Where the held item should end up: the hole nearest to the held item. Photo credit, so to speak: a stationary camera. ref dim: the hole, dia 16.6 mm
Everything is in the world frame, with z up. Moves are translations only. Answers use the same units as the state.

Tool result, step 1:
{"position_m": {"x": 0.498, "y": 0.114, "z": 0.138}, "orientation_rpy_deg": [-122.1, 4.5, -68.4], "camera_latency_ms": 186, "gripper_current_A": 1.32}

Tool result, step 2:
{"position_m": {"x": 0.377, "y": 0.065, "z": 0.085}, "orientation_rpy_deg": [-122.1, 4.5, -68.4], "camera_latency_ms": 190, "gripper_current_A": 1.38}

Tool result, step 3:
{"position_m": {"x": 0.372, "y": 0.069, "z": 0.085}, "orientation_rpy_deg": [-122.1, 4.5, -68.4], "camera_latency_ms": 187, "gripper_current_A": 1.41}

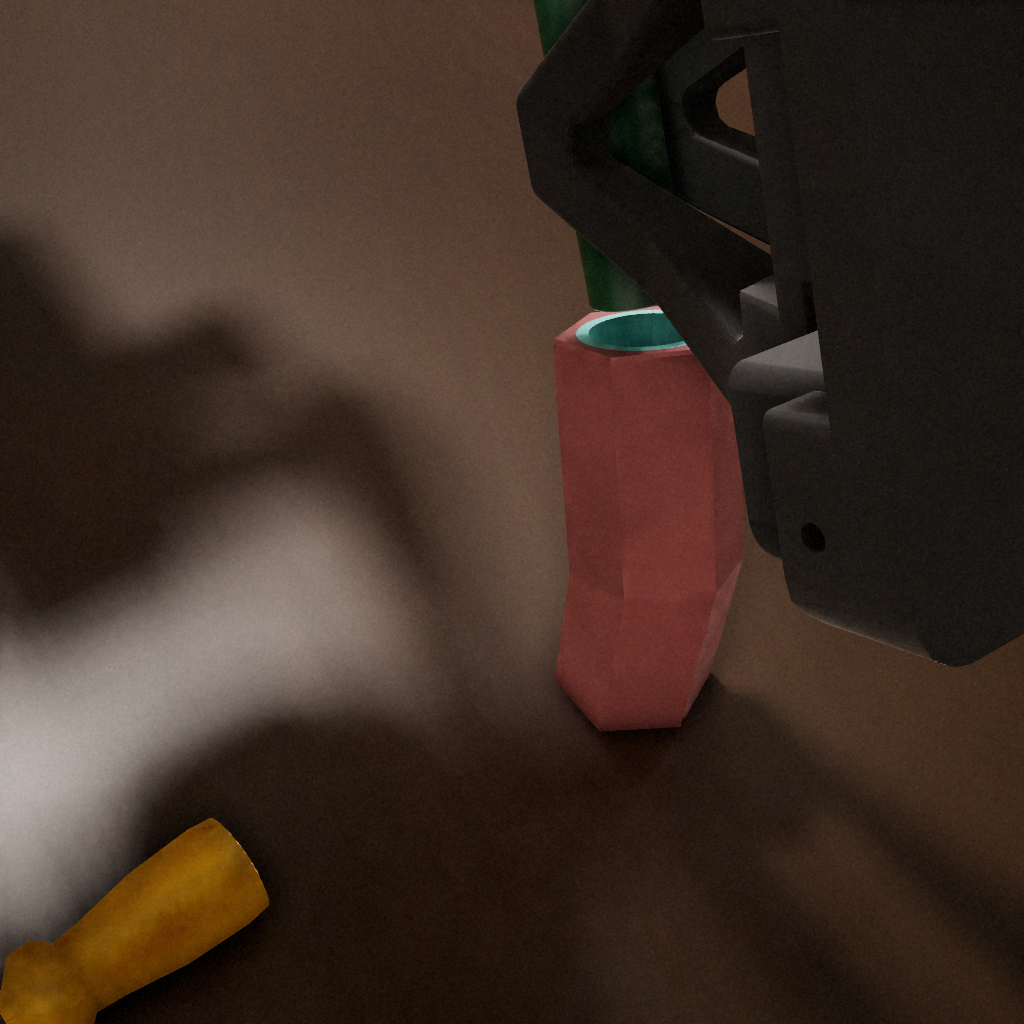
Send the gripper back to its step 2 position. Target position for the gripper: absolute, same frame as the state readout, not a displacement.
{"x": 0.377, "y": 0.065, "z": 0.085}

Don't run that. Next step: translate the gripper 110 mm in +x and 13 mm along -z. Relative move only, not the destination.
{"x": 0.110, "y": 0.000, "z": -0.013}
